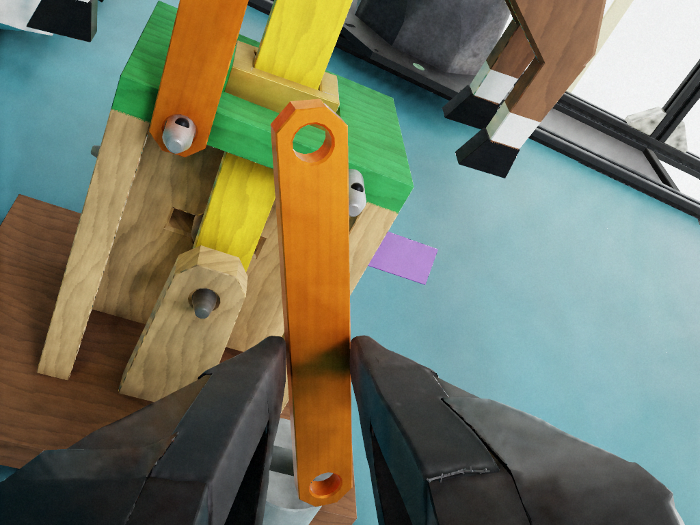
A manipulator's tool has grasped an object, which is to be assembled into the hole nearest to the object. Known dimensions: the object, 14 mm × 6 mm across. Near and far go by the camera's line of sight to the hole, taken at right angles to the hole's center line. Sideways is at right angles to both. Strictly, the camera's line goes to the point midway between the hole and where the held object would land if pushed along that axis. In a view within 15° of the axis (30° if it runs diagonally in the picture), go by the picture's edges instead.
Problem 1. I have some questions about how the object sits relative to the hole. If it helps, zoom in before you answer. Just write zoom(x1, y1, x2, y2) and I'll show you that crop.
zoom(200, 185, 540, 525)
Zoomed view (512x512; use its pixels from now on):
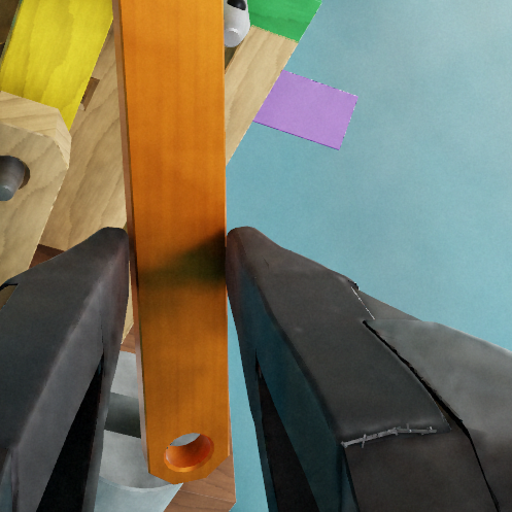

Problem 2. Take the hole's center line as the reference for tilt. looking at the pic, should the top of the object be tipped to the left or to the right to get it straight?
right

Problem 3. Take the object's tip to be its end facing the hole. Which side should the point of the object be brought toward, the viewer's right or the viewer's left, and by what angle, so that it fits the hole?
The viewer's left, 26°

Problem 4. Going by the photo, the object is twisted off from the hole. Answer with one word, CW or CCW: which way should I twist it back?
CW

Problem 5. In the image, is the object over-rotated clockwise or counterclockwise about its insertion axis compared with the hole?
counterclockwise

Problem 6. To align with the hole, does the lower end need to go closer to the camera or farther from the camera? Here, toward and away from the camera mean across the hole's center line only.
farther

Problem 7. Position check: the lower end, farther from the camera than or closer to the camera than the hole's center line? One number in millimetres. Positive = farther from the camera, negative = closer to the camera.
-5.6

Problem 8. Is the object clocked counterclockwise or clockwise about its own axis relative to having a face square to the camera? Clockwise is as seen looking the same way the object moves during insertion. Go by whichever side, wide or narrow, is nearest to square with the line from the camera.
counterclockwise

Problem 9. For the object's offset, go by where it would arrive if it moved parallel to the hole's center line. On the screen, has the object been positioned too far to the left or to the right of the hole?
It has been positioned too far to the right.

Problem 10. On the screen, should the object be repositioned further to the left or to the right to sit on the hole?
It should be repositioned further to the left.

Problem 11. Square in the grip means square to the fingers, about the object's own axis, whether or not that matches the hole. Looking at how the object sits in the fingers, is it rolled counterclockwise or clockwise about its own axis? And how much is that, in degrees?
counterclockwise, 14 degrees
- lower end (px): (186, 469)
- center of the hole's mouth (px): (129, 415)
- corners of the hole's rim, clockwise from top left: (86, 385), (171, 407), (171, 445), (84, 424)
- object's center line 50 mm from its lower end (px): (176, 230)
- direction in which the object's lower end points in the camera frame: [0.01, 0.87, 0.49]
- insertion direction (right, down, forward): [-0.42, 0.74, 0.53]
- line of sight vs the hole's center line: 42 degrees
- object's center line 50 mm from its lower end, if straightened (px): (320, 279)
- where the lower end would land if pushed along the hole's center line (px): (177, 481)
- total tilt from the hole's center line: 26 degrees
